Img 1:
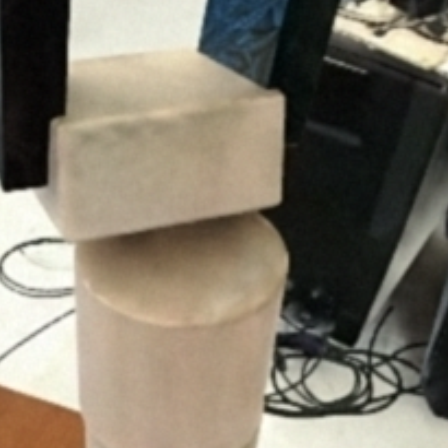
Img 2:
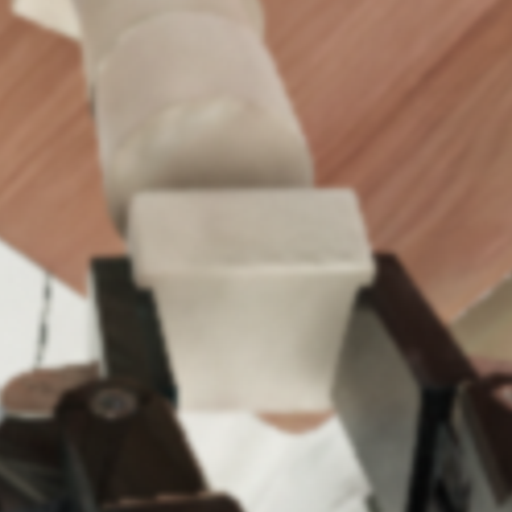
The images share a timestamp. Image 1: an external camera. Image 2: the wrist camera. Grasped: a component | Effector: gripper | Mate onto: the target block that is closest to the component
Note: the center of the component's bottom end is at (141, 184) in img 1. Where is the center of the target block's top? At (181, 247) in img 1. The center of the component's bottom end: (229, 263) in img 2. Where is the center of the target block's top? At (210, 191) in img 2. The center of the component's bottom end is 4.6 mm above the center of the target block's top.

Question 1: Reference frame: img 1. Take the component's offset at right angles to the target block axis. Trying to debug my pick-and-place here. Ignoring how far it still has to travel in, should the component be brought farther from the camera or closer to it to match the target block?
Closer
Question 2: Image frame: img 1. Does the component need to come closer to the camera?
Yes.
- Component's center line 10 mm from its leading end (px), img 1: (139, 114)
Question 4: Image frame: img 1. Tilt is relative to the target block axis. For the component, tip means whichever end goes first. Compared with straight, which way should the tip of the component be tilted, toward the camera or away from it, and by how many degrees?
Away from the camera, 13°
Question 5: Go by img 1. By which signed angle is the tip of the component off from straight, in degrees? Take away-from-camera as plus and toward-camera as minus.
-13°
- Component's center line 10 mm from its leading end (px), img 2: (238, 319)
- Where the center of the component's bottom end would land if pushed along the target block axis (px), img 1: (140, 211)
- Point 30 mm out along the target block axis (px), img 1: (199, 42)
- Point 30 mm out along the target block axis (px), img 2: (245, 317)
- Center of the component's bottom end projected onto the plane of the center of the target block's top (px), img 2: (225, 246)
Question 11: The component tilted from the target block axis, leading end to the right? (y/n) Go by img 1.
Yes
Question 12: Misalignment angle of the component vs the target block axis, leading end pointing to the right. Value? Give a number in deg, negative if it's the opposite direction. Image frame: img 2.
5
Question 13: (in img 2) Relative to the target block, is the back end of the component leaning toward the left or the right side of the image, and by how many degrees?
Toward the left side, 5 degrees
